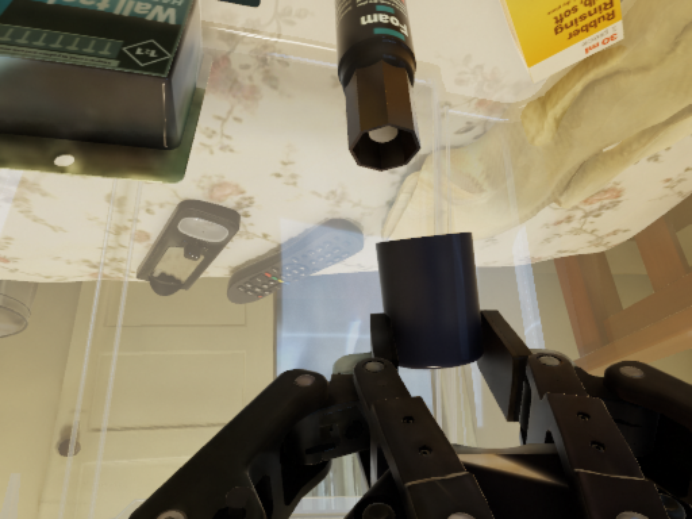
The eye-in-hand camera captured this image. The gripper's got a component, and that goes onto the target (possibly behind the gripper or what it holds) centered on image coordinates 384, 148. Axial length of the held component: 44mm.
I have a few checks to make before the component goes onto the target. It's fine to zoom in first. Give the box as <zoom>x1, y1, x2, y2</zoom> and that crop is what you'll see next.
<zoom>230, 30, 640, 440</zoom>
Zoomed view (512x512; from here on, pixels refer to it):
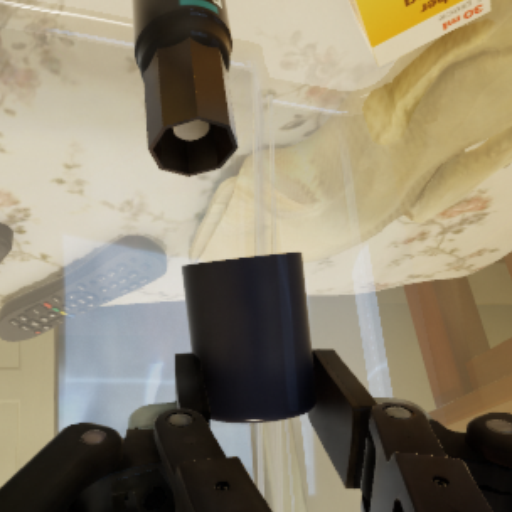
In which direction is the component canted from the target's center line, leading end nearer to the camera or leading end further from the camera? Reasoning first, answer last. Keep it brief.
If it were straight, the component would be seen about 62° from end-on
It's seen about 89° from end-on
Its rear end leans 89 - 62 = 27° further from the camera, so its leading end points nearer to the camera
Answer: Nearer
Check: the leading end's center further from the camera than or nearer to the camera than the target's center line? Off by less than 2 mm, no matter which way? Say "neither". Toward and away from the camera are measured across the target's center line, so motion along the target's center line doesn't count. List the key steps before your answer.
Leading end at (240, 259), target at (193, 148)
Gap along the axis ≈ 40.5 mm
Pushed straight on, it lands at (225, 149)
Its miss has a component of 5.6 px further from the camera
Scale that way ≈ 2.03 px/mm
Offset = 5.6 / 2.03 = 2.8 mm
Answer: Further
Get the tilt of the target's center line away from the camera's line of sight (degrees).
50
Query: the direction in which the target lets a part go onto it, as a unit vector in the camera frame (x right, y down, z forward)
[-0.05, -0.89, 0.45]
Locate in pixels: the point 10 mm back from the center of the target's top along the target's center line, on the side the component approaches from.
(195, 173)
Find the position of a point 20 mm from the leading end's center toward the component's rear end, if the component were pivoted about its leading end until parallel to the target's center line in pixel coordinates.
(249, 322)
